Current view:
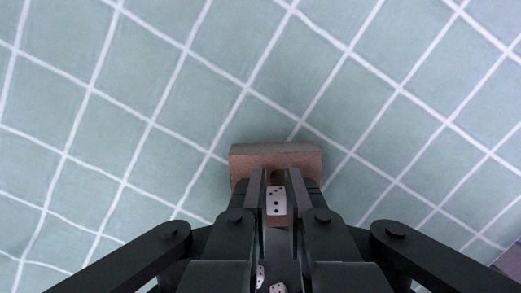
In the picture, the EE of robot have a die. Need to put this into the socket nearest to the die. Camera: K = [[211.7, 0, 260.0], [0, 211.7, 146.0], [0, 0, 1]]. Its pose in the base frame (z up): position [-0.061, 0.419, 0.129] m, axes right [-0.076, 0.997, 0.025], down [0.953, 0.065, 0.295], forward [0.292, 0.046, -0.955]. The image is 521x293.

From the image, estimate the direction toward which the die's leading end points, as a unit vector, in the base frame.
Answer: [-0.04, 0.08, -1.00]

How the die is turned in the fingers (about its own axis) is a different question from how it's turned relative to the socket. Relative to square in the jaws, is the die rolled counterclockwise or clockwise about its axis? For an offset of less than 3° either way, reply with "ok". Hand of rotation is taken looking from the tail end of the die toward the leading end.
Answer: ok

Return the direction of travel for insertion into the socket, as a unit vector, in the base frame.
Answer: [0.00, 0.00, -1.00]

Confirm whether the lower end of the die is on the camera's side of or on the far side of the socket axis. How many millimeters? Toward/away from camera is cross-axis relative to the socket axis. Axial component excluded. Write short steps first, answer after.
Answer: Leading end at (275, 194), socket at (286, 183)
Gap along the axis ≈ 5.8 mm
Pushed straight in, it lands at (274, 189)
Its miss has a component of 3.5 px away from the camera
Scale that way ≈ 1.59 px/mm
Offset = 3.5 / 1.59 = 2.2 mm
Final answer: 2.2 mm to the far side

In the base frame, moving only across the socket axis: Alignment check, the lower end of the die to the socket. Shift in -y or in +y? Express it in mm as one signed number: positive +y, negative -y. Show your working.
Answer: Move right ≈ 6.9 mm, along [-0.31, 0.95, 0.00]
Move away from the camera ≈ -2.2 mm, along [0.95, 0.31, 0.00]
y: 6.9 × 0.95 + -2.2 × 0.31 = 5.9 mm
Final answer: 5.9

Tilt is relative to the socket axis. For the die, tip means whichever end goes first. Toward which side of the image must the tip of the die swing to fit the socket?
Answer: Left

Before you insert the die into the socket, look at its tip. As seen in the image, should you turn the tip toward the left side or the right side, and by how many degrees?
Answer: The left side, 5 degrees

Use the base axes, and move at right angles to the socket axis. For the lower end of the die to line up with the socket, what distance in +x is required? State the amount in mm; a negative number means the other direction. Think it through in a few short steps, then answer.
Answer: Move right ≈ 6.9 mm, along [-0.31, 0.95, 0.00]
Move away from the camera ≈ -2.2 mm, along [0.95, 0.31, 0.00]
x: 6.9 × -0.31 + -2.2 × 0.95 = -4.2 mm
Final answer: -4.2
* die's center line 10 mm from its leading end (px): (276, 205)
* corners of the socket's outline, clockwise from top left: (270, 169), (301, 168), (301, 196), (271, 197)
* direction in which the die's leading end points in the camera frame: [0.05, -0.32, 0.94]
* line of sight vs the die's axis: 32°
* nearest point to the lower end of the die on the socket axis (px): (287, 188)
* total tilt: 5°
